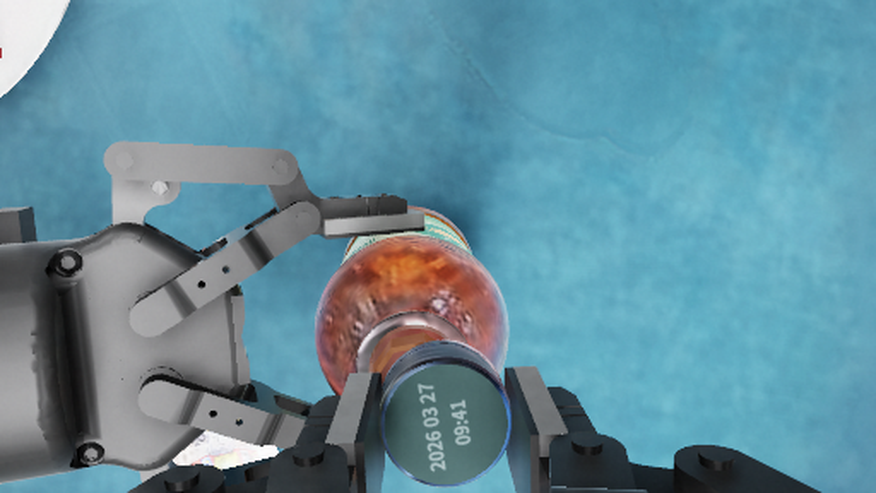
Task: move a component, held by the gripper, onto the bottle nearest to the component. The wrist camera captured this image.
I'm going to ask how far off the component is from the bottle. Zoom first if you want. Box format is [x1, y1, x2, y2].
[320, 240, 540, 460]
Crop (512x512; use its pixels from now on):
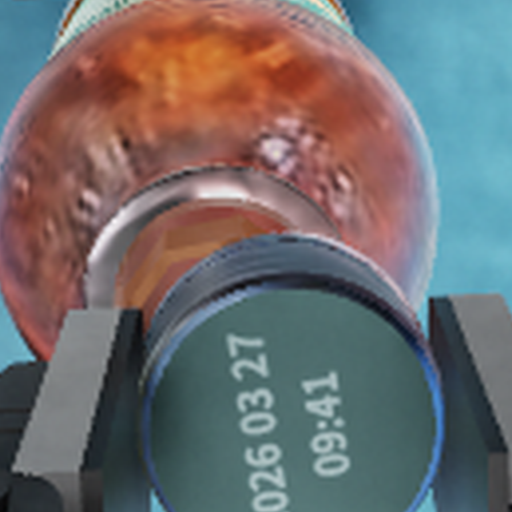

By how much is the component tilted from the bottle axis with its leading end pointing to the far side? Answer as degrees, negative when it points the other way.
1

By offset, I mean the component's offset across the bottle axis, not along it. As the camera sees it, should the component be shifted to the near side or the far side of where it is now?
the far side

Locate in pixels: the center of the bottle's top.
(222, 337)

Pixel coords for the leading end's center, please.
(284, 373)

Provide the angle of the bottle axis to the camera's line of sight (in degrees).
19°

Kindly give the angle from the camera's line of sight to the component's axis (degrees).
19°

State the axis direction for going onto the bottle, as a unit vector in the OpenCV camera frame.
[-0.04, -0.13, 0.99]

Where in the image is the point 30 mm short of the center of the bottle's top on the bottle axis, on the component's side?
(226, 440)

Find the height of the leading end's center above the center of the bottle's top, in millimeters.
21 mm

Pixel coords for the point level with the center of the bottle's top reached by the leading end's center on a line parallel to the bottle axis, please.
(275, 309)

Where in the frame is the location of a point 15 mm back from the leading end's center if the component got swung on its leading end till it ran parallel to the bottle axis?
(293, 430)

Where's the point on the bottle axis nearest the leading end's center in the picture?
(225, 404)

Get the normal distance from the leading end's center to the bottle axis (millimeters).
7 mm
